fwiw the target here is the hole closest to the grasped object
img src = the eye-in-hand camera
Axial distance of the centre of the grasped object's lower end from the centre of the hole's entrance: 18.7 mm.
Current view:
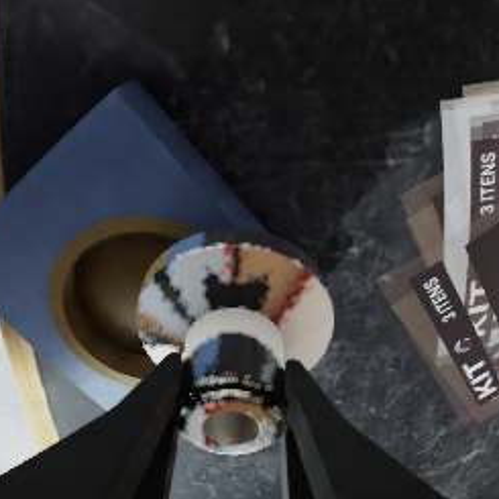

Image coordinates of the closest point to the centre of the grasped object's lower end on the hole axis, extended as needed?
[138, 346]
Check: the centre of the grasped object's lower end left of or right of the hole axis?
right
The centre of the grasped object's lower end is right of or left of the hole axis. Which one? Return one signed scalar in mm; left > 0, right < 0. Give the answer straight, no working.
-27.3
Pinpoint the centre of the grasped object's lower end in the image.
[235, 312]
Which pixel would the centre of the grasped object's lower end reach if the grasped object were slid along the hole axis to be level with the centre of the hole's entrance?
[235, 280]
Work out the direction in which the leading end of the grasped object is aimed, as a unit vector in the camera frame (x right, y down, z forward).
[0.02, -0.44, 0.90]
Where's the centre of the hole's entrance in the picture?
[147, 314]
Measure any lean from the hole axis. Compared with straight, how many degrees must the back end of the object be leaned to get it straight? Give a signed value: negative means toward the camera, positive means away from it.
-5°
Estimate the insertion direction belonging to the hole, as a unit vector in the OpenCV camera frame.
[-0.01, -0.36, 0.93]
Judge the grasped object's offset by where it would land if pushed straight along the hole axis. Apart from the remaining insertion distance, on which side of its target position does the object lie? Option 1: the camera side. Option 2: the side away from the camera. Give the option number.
1
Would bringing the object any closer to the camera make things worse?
Yes
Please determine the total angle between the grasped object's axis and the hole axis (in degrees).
5°
